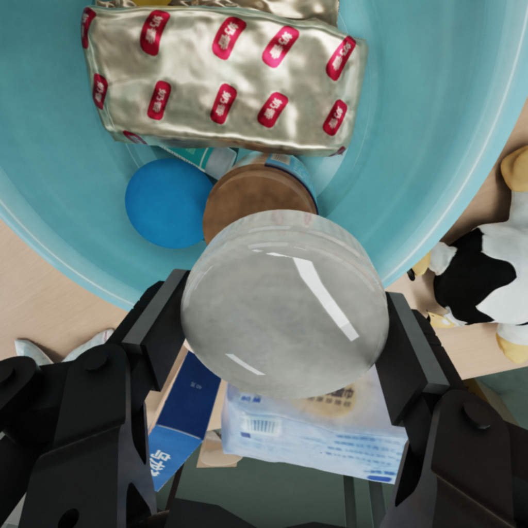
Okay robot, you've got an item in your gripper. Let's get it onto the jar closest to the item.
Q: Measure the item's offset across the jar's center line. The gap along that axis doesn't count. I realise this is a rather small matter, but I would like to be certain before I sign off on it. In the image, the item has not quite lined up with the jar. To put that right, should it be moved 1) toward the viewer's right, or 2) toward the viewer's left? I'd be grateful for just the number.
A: 2
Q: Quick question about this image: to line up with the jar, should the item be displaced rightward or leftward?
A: It should be displaced leftward.
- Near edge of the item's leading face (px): [304, 210]
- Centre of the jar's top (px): [257, 234]
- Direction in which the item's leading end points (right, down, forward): [0.12, -0.50, 0.86]
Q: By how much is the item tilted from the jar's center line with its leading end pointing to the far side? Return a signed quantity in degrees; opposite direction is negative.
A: 2.7
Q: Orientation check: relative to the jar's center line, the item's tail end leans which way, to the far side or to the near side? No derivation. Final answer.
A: Near side
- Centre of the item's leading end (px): [283, 293]
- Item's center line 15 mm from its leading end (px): [280, 319]
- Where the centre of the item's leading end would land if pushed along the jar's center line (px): [288, 240]
